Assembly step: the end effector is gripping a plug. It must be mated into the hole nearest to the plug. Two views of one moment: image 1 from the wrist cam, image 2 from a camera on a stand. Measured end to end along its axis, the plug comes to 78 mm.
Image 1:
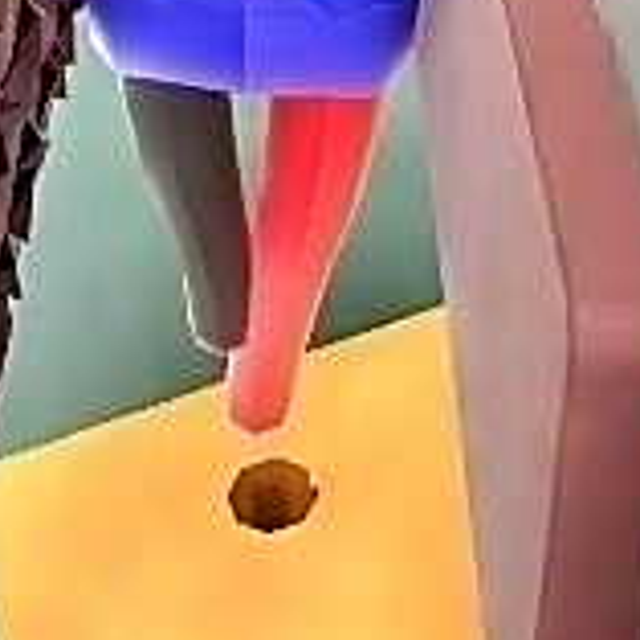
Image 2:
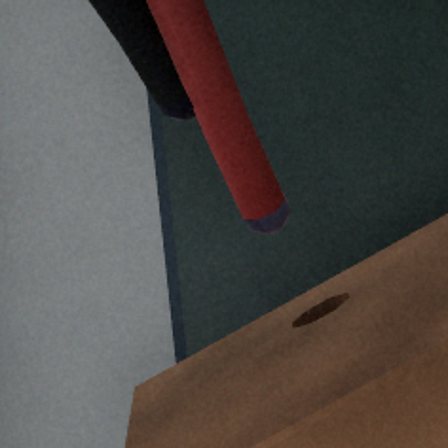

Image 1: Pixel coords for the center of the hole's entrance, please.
(272, 494)

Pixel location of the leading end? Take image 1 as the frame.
(257, 416)

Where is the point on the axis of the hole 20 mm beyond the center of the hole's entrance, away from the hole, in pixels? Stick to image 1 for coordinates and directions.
(235, 330)

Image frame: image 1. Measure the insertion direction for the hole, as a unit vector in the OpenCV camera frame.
[0.15, 0.80, 0.58]

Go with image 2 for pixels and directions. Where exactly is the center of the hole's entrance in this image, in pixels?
(320, 310)

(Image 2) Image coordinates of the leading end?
(275, 228)

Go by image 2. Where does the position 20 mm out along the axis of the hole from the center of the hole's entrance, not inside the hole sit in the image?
(225, 148)

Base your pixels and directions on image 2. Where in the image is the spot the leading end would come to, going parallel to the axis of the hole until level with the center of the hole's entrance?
(322, 309)

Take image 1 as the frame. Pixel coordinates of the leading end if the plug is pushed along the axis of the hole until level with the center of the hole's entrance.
(276, 496)

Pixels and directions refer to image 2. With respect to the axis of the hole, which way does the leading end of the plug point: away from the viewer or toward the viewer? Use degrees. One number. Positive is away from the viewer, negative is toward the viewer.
18.7

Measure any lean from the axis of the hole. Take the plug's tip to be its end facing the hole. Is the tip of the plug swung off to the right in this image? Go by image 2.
No.

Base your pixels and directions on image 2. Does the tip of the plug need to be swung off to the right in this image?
Yes.
